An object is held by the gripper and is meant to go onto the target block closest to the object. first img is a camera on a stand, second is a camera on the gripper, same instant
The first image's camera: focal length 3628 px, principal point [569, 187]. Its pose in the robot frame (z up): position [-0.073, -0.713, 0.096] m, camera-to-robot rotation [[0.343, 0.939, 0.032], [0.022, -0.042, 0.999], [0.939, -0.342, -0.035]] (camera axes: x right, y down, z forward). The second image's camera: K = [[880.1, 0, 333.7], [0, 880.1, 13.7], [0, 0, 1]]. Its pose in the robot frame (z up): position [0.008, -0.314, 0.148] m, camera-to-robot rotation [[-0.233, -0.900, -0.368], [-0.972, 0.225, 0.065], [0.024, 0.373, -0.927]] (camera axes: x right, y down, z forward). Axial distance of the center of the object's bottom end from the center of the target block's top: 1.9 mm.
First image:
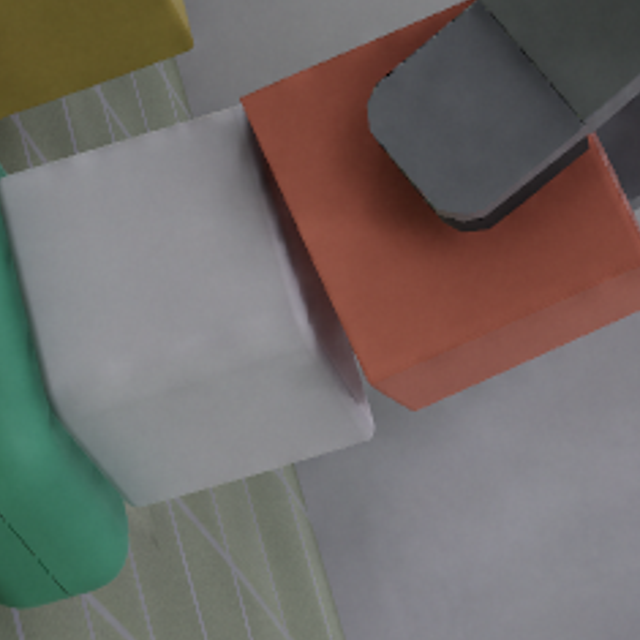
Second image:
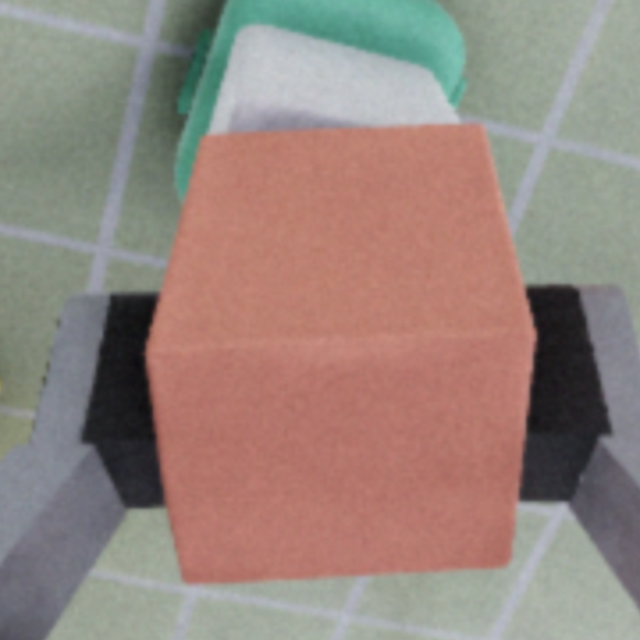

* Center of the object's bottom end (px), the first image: [325, 261]
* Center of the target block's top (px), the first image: [312, 269]
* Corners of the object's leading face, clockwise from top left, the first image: [237, 95], [286, 149], [408, 416], [369, 385]
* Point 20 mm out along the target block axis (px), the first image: [476, 209]
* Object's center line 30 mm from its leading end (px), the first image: [564, 149]
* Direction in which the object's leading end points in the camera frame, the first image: [-0.90, 0.43, 0.00]
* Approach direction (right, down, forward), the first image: [-0.94, 0.34, 0.03]
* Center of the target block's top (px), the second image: [330, 229]
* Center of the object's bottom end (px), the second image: [345, 237]
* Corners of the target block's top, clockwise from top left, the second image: [239, 92], [491, 157], [409, 349], [178, 296]
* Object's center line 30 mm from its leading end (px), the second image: [352, 442]
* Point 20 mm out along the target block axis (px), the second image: [334, 337]
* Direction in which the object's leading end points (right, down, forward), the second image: [-0.01, -0.46, 0.89]
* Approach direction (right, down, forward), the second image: [-0.02, -0.37, 0.93]
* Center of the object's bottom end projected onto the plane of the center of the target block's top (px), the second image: [345, 228]
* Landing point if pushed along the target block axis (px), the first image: [309, 267]
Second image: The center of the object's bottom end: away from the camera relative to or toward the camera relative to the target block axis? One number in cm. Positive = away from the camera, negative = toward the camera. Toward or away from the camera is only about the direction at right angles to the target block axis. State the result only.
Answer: 0.00
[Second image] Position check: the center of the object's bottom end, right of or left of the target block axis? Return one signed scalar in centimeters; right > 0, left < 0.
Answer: 0.19
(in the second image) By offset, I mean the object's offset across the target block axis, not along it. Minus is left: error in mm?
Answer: 1.9 mm
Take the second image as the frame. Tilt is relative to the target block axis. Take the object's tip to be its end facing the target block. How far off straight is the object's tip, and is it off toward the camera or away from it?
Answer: 5°, toward the camera
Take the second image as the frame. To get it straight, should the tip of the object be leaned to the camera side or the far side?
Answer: Lean it 5° to the far side.
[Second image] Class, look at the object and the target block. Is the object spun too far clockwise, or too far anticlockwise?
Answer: anticlockwise
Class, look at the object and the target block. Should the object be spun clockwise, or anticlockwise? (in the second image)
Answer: clockwise
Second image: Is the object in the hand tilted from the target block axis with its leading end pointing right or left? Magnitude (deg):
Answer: Right, 1°
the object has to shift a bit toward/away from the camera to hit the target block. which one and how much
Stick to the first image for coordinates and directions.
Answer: away, 1.9 mm
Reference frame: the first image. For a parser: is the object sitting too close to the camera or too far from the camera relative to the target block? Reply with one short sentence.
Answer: It is too close to the camera.
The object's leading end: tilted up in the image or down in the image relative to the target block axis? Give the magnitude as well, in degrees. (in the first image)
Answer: Down, 5°
